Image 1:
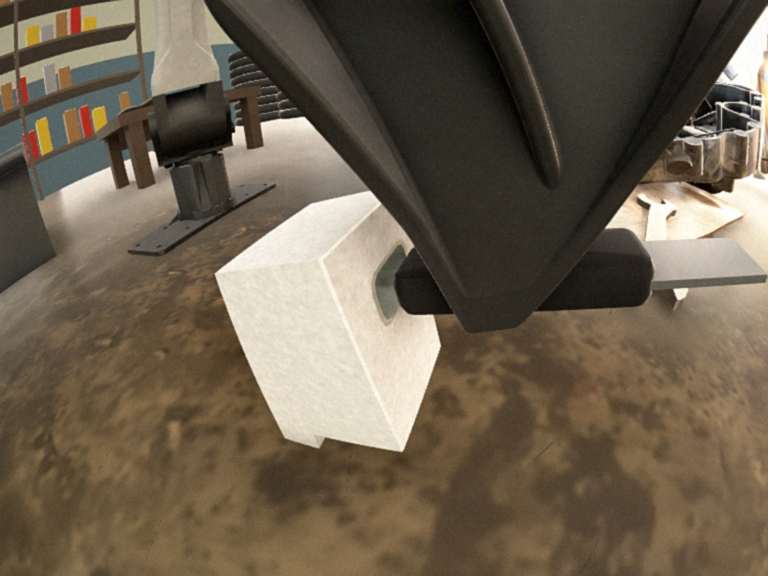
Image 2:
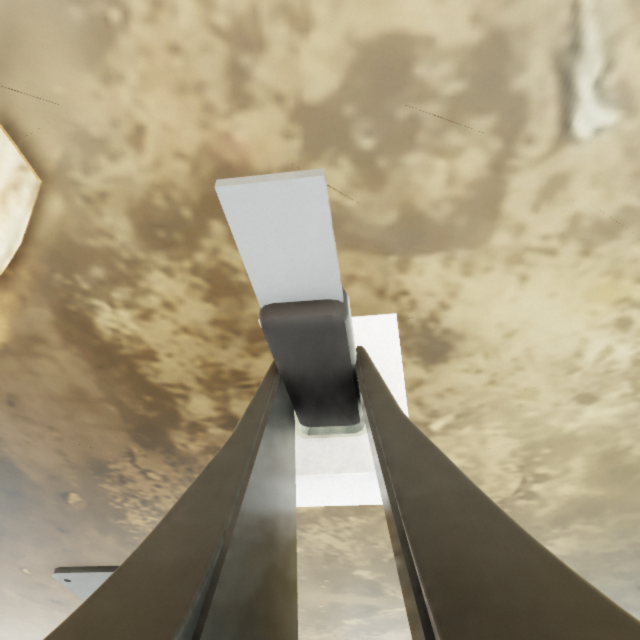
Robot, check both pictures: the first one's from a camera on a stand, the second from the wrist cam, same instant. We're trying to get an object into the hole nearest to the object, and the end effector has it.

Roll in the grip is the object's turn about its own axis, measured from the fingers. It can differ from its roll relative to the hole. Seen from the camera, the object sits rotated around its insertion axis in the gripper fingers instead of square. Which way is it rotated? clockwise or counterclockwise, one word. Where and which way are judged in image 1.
clockwise

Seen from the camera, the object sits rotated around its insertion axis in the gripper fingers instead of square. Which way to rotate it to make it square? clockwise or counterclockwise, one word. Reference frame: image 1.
counterclockwise

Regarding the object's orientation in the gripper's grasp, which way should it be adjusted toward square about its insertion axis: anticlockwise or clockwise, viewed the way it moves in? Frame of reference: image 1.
Anticlockwise
